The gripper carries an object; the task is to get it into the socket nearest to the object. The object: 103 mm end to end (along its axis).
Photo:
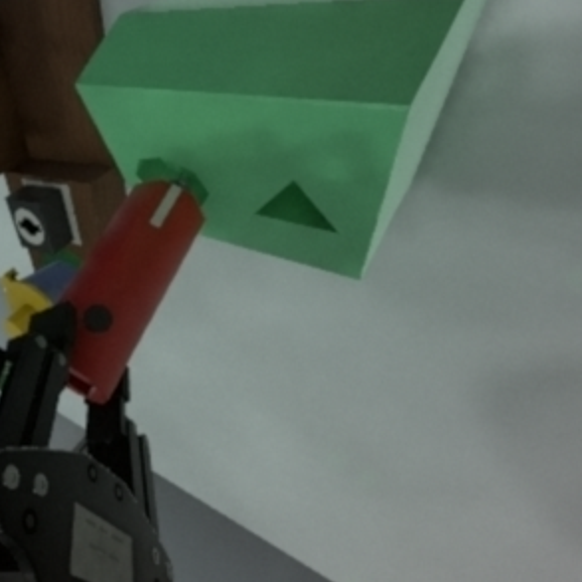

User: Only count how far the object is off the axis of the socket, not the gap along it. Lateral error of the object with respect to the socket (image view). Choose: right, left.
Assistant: Right

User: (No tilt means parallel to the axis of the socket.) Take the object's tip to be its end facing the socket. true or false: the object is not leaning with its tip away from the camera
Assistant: false

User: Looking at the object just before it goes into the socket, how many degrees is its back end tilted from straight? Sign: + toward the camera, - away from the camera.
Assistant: +14°

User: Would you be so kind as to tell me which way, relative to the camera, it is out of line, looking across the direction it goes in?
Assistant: Toward the camera

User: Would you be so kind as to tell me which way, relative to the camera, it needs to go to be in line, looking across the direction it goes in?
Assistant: Away from the camera
